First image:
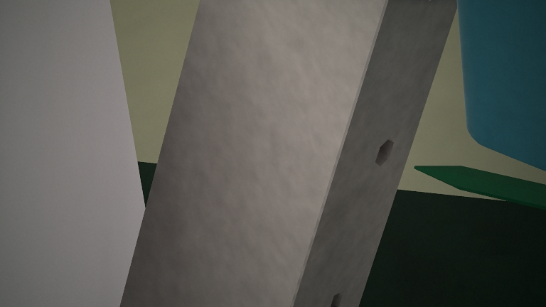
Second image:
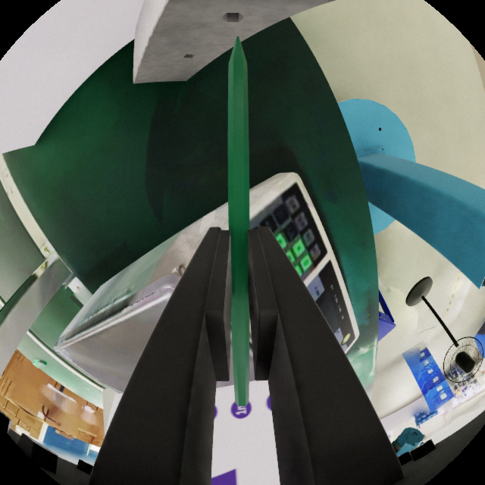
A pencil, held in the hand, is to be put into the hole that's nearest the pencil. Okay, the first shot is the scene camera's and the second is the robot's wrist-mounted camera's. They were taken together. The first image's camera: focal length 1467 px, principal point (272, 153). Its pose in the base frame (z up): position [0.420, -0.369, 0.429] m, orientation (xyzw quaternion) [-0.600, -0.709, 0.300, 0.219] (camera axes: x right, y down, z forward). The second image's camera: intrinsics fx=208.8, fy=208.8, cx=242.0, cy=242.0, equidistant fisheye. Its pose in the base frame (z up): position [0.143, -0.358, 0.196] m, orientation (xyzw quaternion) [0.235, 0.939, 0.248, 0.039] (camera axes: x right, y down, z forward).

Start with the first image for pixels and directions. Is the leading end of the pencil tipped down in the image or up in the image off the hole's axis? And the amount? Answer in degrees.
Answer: down, 11°
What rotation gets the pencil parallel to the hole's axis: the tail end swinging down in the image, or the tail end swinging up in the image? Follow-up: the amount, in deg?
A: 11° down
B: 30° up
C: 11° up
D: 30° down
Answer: A
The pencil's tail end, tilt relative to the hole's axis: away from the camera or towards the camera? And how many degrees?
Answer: towards, 16°
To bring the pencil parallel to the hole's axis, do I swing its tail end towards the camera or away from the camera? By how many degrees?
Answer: away, 16°
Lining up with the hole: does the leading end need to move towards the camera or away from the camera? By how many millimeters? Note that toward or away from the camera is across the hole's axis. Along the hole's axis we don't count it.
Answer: towards, 3 mm
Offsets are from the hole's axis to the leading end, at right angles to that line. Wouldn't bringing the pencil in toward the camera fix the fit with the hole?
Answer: Yes
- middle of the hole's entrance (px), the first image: (384, 152)
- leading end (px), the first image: (414, 167)
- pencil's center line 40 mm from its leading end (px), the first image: (526, 192)
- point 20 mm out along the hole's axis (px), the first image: (440, 180)
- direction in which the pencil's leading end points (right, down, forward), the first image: [-0.72, -0.17, 0.67]
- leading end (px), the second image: (237, 36)
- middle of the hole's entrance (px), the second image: (232, 17)
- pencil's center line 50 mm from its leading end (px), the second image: (238, 136)
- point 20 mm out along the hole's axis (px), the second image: (233, 54)
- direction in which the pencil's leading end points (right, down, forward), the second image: [-0.01, -0.99, -0.17]
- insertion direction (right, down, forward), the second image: [-0.01, -0.87, -0.48]
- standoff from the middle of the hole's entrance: 10 mm
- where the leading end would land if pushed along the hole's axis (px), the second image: (237, 20)
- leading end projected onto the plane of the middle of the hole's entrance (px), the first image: (388, 154)
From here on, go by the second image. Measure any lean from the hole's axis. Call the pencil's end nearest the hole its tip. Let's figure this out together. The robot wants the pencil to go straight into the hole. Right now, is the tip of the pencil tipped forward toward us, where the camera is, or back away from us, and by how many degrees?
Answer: Back away from us, 19 degrees.
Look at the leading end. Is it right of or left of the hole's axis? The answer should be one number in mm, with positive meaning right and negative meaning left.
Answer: 2
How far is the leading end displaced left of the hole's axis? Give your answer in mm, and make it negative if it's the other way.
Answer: -2
